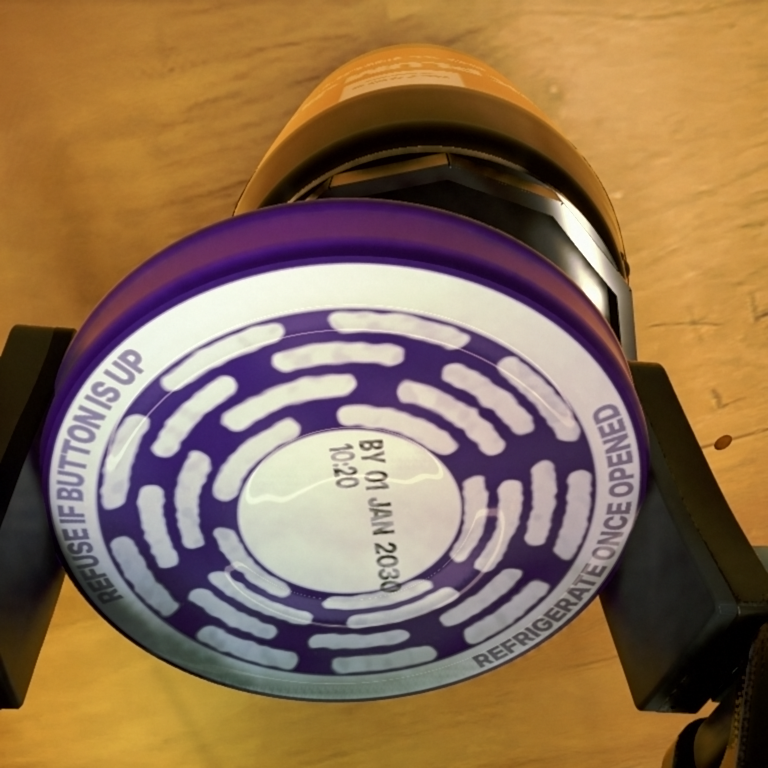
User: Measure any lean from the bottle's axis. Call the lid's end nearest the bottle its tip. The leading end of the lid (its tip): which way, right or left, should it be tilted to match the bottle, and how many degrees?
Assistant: Right, 4.5°
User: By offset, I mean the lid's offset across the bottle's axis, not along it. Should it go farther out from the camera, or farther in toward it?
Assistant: Farther in toward the camera, 0.7 mm.
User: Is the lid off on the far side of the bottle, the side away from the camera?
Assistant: Yes
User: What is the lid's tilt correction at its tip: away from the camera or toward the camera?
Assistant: The tip needs 9.4° away from the camera.
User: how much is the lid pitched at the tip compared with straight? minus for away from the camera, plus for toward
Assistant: +9.4°
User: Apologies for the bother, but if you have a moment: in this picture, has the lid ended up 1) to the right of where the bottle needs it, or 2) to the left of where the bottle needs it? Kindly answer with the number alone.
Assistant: 2
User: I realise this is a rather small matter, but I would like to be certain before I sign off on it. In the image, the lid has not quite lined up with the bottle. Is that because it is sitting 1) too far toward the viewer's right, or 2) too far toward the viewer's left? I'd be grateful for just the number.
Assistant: 2
